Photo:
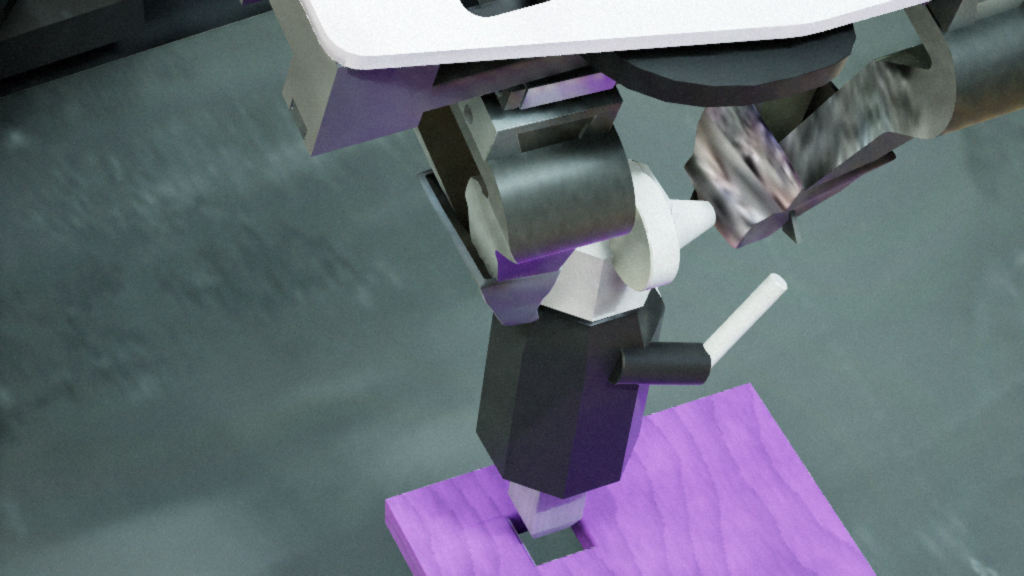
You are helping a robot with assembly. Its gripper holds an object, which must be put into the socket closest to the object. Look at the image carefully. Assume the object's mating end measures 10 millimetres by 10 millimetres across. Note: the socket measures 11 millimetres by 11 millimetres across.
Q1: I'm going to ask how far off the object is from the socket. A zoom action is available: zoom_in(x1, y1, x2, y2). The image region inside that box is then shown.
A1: zoom_in(400, 286, 690, 576)
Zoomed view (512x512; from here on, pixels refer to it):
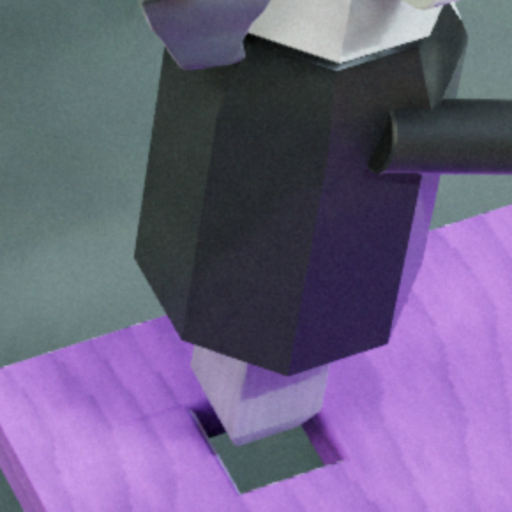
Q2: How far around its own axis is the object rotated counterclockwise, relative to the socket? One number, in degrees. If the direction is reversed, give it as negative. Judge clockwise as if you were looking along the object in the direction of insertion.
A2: 1.7
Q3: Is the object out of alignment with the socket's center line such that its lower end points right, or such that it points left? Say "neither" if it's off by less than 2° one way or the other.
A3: Left
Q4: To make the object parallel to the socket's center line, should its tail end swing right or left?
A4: Left
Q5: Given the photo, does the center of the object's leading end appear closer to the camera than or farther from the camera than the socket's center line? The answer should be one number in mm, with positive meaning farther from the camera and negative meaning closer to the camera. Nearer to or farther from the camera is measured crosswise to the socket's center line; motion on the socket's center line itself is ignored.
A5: 1
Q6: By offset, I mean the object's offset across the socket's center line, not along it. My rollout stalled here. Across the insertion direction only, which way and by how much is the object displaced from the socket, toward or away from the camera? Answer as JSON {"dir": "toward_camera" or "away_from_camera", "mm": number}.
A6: {"dir": "away_from_camera", "mm": 1}
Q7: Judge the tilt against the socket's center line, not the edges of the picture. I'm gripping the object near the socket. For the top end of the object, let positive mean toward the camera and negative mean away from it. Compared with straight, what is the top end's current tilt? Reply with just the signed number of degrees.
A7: 2.1
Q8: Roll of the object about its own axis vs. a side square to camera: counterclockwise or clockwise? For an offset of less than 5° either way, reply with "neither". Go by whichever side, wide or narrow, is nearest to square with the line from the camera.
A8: Counterclockwise
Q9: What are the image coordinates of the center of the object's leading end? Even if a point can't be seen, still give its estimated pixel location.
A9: [251, 411]
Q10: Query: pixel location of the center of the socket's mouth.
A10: [268, 431]
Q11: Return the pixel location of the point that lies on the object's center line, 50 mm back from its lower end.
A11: [308, 89]
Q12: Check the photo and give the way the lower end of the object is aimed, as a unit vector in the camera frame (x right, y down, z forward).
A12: [-0.10, 0.65, 0.75]
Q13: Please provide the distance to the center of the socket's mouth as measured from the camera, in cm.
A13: 58.0 cm
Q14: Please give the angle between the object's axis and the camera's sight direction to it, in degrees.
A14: 37.4°
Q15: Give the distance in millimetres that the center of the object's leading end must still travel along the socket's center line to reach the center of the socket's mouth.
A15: 2 mm
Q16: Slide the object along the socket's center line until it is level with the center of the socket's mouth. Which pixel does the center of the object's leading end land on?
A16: [251, 421]
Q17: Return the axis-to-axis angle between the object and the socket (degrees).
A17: 4.3°
